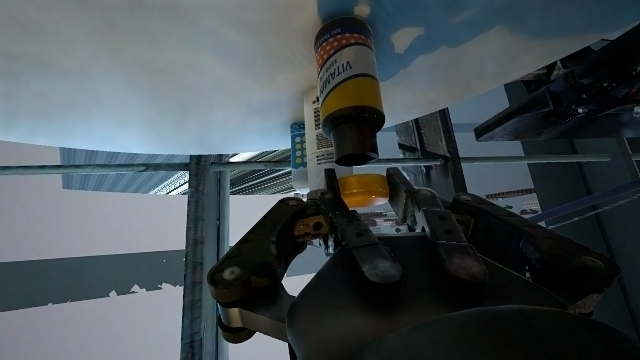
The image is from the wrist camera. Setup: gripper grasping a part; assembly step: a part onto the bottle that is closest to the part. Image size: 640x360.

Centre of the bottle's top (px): (356, 160)
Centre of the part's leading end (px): (358, 182)
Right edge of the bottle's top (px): (379, 157)
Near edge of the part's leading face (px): (357, 174)
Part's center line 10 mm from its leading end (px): (360, 195)
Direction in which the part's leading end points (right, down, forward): [-0.06, -0.96, 0.28]
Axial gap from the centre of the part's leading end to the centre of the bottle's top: 15.8 mm
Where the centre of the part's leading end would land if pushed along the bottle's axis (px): (356, 161)
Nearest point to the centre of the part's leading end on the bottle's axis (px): (359, 181)

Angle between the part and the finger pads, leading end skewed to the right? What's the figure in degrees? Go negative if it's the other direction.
-2

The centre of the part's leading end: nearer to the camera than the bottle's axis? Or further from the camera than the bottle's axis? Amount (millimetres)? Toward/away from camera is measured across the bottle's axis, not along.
Unclear from this view: probably between 2.0 mm nearer and 9.0 mm further. I'd look again from closer, or from another side.

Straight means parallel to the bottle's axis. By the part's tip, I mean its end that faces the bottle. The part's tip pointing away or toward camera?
away

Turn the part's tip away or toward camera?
toward
